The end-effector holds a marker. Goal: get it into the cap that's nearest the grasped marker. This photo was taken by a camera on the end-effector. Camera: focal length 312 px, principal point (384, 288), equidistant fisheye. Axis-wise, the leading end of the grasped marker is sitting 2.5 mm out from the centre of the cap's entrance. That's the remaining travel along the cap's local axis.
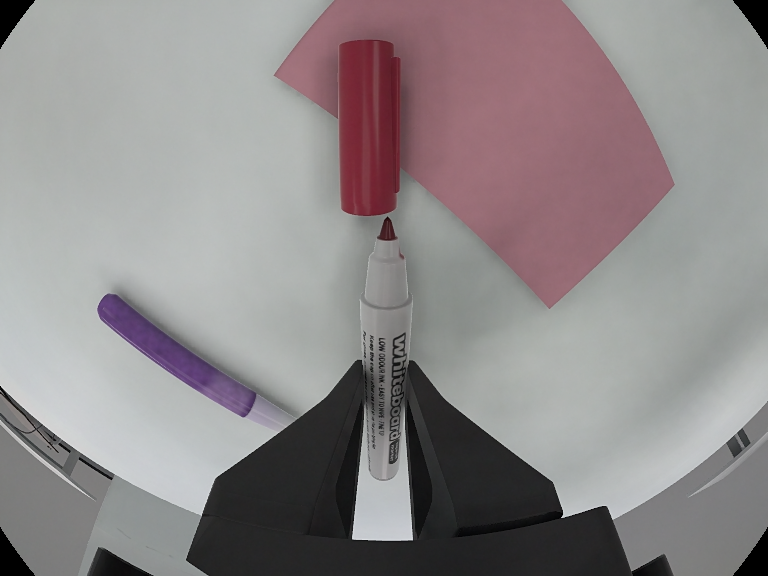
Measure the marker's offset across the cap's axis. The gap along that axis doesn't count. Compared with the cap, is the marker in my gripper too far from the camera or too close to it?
It's too close to the camera.
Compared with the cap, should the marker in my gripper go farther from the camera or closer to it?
It should go farther from the camera.
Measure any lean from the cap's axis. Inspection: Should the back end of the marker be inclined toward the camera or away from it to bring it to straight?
The back end should be inclined 7° away from the camera.
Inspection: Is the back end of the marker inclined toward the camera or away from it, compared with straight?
The back end is inclined 7° toward the camera.
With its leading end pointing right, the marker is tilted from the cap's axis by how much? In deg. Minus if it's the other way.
1
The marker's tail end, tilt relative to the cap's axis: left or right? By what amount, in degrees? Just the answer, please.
1° left
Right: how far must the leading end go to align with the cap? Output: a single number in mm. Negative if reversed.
-5
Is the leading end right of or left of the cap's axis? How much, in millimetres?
5 mm right
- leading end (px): (387, 216)
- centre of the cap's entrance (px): (368, 206)
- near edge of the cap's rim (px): (368, 215)
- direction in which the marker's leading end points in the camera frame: [0.01, -0.89, -0.46]
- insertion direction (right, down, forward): [0.00, -0.83, -0.56]
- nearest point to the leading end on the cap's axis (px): (369, 214)
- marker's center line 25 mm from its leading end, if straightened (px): (387, 291)
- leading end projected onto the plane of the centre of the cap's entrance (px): (387, 207)
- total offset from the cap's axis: 5 mm
